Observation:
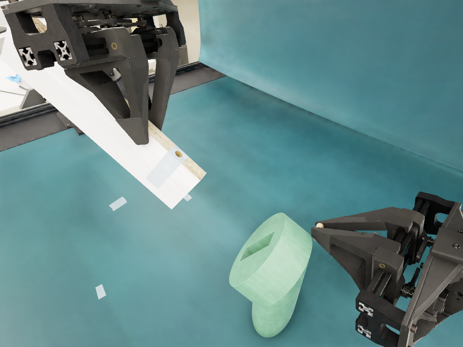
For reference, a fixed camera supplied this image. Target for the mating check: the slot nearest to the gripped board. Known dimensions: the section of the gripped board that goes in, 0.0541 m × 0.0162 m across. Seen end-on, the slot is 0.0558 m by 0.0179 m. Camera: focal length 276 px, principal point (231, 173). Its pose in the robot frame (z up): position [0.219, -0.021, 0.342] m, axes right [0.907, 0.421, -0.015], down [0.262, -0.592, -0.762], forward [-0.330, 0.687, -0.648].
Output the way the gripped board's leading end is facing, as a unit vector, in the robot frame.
[0.80, -0.02, -0.60]
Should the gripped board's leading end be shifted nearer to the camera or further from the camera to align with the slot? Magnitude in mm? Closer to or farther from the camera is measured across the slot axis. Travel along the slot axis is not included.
Unclear from this view: probably between 4.0 mm nearer and 11.0 mm further. A closer look or another angle would help.
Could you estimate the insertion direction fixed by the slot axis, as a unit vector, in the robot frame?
[0.84, 0.00, -0.54]
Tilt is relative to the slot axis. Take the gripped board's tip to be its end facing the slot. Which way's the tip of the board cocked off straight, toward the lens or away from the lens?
Away
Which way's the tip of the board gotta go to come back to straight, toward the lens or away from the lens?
Toward
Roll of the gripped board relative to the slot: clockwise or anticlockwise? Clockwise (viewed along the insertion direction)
anticlockwise
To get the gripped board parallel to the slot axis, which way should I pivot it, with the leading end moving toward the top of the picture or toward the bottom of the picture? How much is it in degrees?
3 degrees up
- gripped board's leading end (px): (188, 191)
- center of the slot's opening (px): (256, 247)
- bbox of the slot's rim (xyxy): [239, 231, 274, 261]
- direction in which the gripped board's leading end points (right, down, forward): [0.73, 0.68, 0.11]
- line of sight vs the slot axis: 73 degrees
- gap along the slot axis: 92.5 mm
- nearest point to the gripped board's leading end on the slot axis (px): (187, 192)
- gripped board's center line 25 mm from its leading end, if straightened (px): (169, 176)
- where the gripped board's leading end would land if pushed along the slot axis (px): (257, 246)
